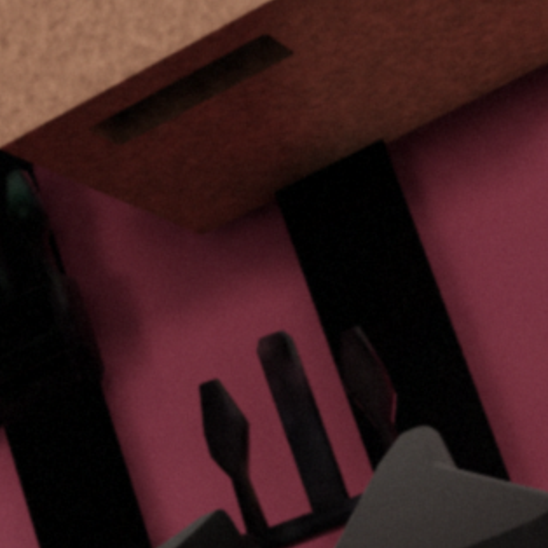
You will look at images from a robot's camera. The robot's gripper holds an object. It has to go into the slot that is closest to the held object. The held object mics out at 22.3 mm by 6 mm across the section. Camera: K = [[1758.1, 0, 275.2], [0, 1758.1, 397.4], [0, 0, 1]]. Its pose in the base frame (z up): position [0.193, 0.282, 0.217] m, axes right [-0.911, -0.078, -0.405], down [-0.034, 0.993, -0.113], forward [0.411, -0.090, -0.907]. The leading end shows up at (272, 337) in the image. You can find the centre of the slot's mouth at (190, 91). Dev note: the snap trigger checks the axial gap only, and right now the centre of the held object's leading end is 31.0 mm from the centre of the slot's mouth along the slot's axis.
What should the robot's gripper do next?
Twist the object 17 degrees anticlockwise, as seen from its back end. Then slide it straight in.
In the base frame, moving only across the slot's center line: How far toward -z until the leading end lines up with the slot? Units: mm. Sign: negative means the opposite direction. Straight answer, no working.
-0.2
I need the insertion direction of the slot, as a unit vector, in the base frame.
[0.42, -0.91, 0.00]
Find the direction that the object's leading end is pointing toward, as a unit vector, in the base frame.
[0.43, -0.90, -0.01]
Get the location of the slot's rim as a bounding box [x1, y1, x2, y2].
[85, 32, 295, 146]
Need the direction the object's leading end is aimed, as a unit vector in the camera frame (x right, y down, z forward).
[-0.32, -0.91, 0.26]
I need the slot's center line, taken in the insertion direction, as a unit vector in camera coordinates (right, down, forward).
[-0.31, -0.92, 0.25]
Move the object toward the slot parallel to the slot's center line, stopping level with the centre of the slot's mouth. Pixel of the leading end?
(188, 93)
